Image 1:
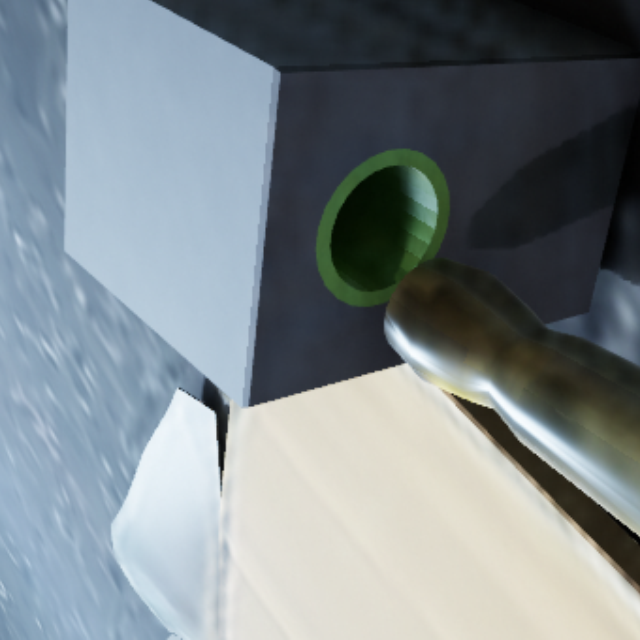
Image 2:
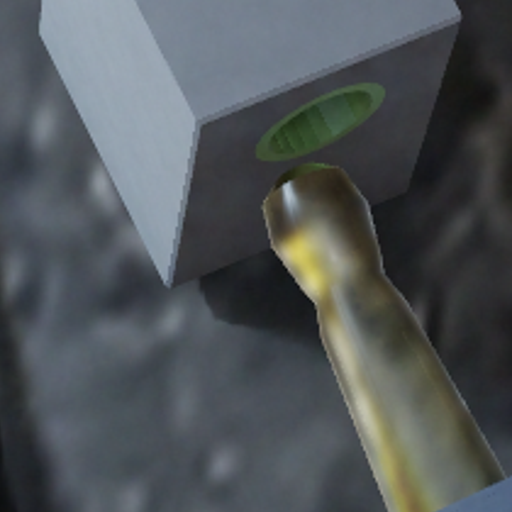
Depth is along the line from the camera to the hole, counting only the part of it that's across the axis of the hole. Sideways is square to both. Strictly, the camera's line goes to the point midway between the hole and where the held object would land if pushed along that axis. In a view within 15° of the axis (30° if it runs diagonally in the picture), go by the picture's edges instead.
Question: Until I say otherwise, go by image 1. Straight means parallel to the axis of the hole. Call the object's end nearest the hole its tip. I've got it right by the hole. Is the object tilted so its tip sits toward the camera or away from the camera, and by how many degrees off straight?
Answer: Tip toward the camera, 4°

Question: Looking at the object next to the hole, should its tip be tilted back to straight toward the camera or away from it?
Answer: Its tip should be tilted back away from the camera.

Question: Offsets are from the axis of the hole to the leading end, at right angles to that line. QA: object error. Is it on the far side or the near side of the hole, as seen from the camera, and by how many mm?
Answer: Far side, 2.9 mm

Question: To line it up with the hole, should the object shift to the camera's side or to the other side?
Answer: the camera's side

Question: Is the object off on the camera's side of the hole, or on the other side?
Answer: the other side

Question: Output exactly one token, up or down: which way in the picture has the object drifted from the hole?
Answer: down

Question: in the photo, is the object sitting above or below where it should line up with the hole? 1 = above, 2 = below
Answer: 2

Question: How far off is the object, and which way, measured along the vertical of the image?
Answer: 3.8 mm toward the bottom
